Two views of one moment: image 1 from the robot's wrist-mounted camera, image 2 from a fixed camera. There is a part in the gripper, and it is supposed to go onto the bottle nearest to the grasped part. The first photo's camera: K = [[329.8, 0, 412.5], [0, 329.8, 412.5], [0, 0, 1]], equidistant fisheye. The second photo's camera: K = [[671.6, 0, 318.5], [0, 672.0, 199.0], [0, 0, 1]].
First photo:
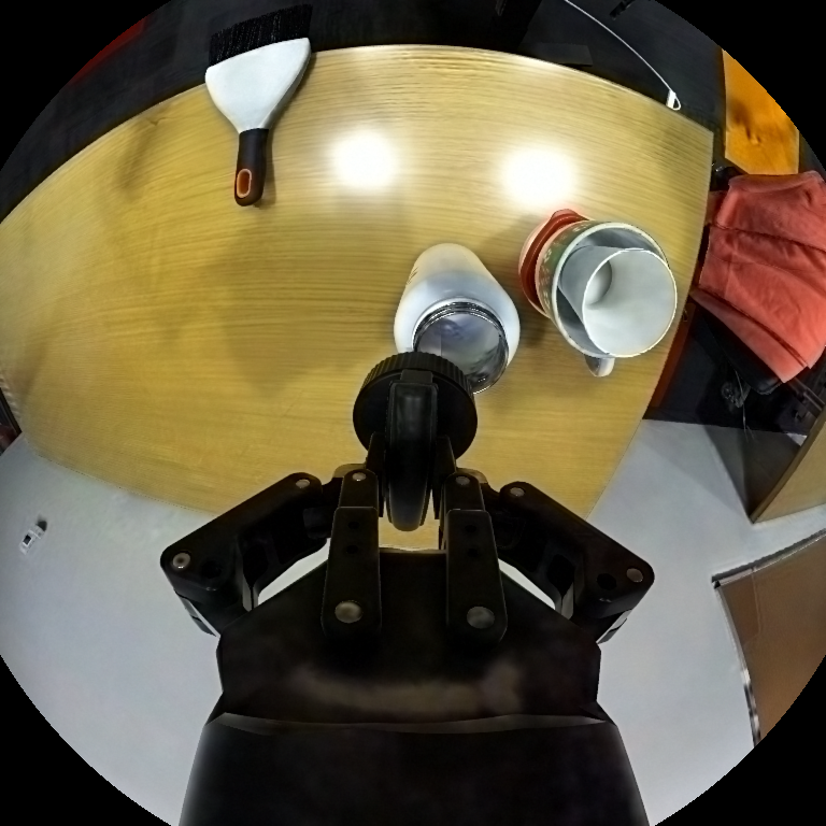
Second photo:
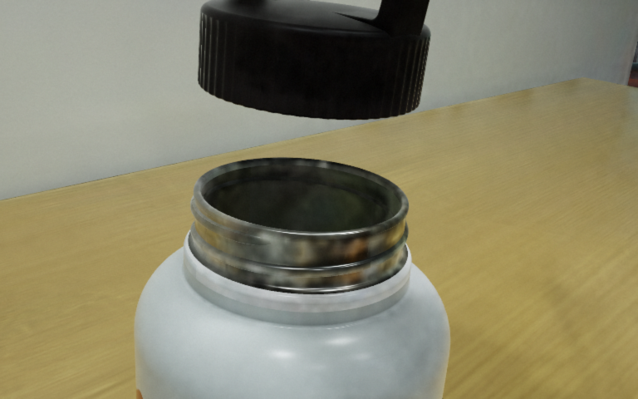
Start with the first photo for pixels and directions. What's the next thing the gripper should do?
Move the part 27.0 mm to the right and 20.9 mm nearer to the camera. Then push it straight on.
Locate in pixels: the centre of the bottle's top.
(461, 356)
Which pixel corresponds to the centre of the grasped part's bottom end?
(416, 403)
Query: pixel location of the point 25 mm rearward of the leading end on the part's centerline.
(414, 428)
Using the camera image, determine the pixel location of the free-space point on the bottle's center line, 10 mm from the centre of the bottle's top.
(462, 364)
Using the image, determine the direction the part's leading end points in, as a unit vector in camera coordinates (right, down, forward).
[0.07, -0.56, 0.83]
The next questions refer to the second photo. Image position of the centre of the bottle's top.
(302, 189)
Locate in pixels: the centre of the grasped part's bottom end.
(309, 90)
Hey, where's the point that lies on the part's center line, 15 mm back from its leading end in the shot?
(314, 41)
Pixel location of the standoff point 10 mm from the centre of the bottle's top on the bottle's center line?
(305, 154)
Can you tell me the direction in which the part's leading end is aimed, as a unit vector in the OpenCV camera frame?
[-0.10, 0.93, 0.37]
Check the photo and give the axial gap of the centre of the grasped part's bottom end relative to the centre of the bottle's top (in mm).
20.1
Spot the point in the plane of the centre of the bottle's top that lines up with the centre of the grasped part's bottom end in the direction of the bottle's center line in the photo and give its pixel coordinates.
(304, 152)
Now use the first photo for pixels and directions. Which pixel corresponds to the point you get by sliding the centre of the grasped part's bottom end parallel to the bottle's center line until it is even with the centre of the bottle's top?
(418, 386)
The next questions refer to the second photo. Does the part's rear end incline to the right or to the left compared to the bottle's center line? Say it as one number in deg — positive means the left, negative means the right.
-1
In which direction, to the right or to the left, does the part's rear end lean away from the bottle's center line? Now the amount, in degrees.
1 deg right
